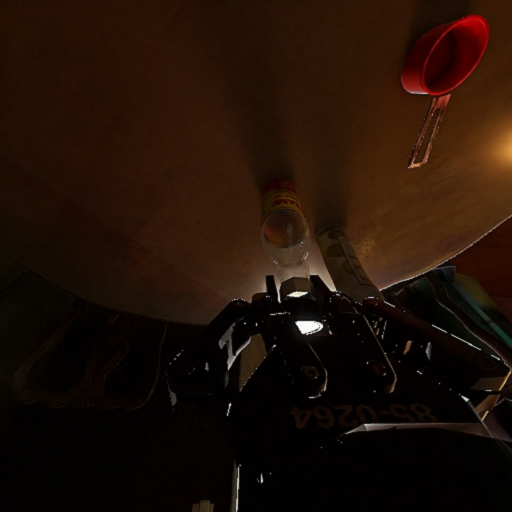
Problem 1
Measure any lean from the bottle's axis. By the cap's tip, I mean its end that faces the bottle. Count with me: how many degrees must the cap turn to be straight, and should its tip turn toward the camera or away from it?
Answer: 9 degrees, away from the camera.
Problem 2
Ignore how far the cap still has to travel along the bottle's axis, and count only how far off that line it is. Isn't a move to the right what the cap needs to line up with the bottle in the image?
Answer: Yes
